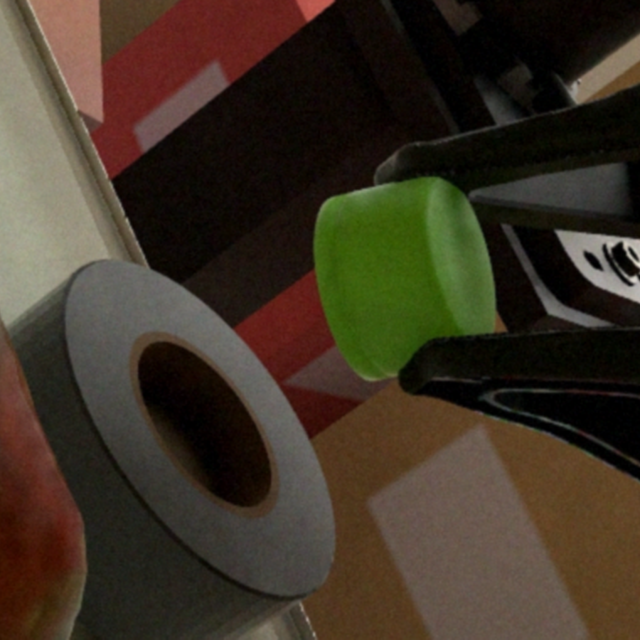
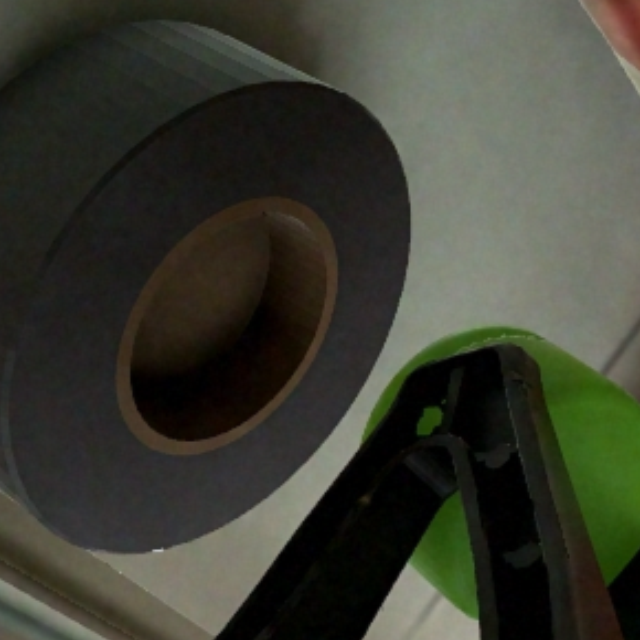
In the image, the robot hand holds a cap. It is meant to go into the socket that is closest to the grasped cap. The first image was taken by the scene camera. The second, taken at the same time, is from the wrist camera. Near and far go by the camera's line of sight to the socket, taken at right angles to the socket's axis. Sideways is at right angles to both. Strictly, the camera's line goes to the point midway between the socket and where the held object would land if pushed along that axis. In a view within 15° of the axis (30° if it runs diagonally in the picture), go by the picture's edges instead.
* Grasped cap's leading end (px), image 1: (352, 289)
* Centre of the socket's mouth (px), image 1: (206, 423)
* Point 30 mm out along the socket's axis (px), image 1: (342, 324)
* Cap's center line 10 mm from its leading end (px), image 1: (410, 275)
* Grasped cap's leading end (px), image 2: (469, 442)
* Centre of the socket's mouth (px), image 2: (234, 328)
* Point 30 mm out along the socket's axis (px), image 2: (404, 439)
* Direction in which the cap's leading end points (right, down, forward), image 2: [-0.53, -0.31, 0.79]
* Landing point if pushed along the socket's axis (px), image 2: (262, 311)
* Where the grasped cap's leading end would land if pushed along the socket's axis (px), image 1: (186, 409)

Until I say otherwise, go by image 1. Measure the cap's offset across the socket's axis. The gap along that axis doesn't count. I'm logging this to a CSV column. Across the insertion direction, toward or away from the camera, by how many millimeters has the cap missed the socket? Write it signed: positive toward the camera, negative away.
3

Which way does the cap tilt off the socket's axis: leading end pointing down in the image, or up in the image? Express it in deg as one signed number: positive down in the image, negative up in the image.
-21
